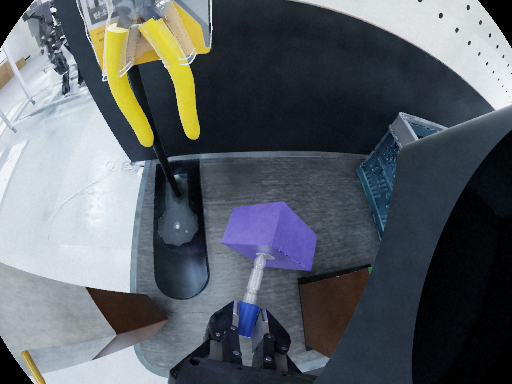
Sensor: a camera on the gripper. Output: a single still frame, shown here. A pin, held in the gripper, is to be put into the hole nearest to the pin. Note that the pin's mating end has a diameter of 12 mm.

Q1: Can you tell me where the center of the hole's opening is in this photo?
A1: (265, 256)
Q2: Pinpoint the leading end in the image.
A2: (261, 254)
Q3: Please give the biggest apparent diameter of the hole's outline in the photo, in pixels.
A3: 16
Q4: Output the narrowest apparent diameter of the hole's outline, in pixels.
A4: 4
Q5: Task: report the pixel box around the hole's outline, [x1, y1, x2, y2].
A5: [257, 253, 273, 258]
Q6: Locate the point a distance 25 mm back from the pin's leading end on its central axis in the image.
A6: (256, 277)
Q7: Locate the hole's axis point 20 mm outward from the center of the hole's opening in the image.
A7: (260, 273)
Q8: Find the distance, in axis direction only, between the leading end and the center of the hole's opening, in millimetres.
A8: 0.8
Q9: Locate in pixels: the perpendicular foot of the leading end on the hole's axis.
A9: (265, 256)
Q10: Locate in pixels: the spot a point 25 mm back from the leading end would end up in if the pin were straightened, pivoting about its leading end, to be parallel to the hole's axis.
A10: (255, 277)
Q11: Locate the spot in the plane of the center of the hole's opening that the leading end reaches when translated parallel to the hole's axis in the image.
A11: (262, 254)
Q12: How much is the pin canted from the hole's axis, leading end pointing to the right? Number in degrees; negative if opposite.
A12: -1
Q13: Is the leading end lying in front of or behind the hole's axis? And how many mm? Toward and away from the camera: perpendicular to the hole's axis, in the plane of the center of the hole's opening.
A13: Can't tell exactly from this view: probably between 19.0 mm in front and 2.0 mm behind. A closer look or another angle would help.
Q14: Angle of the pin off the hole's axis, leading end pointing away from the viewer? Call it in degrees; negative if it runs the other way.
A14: 7
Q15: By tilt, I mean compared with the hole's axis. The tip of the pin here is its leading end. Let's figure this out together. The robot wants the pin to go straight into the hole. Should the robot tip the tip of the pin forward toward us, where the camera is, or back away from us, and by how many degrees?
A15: Forward toward us, 7 degrees.
